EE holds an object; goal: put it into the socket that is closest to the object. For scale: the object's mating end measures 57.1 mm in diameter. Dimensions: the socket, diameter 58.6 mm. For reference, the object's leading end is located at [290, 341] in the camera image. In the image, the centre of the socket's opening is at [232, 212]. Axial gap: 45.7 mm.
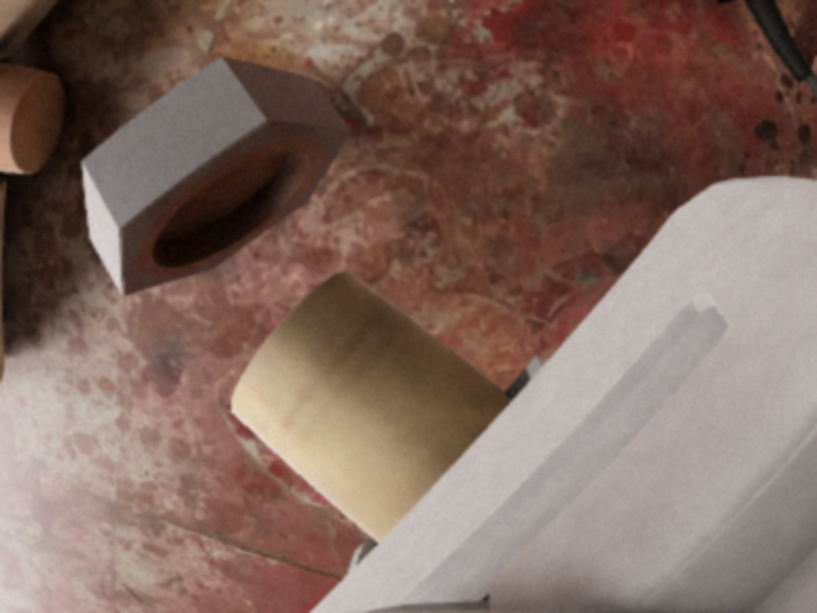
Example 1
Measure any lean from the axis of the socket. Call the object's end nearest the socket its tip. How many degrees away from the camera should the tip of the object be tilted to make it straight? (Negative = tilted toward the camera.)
-5°

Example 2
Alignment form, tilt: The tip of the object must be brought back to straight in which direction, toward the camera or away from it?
The tip must be brought back 5° toward the camera.

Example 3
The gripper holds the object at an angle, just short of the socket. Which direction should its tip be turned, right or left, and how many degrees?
Right, 16 degrees

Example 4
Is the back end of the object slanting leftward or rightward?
It slants rightward.
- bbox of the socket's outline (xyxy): [153, 151, 308, 267]
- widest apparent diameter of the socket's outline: 183 px
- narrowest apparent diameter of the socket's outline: 64 px
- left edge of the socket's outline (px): [157, 264]
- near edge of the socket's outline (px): [214, 179]
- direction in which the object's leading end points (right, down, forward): [-0.77, -0.64, -0.05]
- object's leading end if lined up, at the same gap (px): [309, 328]
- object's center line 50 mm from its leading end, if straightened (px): [381, 473]
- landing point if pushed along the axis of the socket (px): [213, 224]
